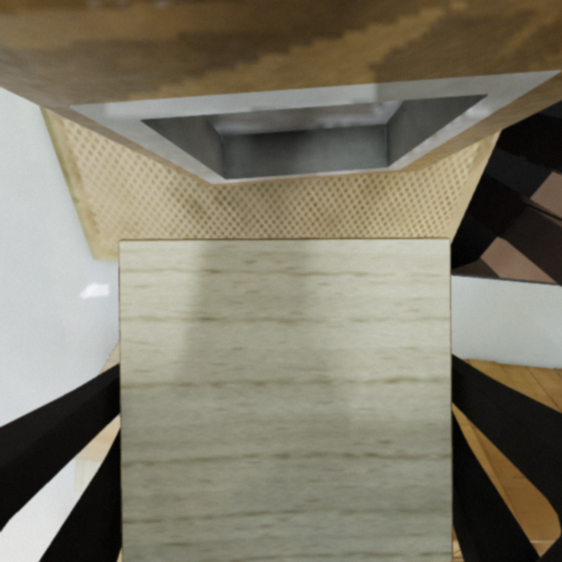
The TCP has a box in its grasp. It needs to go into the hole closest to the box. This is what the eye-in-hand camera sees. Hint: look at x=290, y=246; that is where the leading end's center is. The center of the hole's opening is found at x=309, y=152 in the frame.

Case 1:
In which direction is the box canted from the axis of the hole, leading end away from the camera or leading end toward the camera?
Away
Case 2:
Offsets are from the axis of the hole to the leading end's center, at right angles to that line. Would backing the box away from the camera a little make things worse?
No
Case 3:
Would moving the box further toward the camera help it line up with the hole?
No
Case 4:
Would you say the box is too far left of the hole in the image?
Yes
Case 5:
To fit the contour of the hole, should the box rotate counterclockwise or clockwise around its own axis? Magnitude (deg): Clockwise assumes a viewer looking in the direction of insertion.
Counterclockwise, 1°
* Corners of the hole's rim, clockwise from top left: x=138, y=119, x=490, y=93, x=387, y=167, x=225, y=179
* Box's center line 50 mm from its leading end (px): x=291, y=374
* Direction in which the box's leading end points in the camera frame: [-0.01, -1.00, 0.00]
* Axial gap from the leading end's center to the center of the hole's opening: 35.5 mm
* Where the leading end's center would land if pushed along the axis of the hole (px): x=282, y=152
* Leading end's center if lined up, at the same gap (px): x=316, y=244
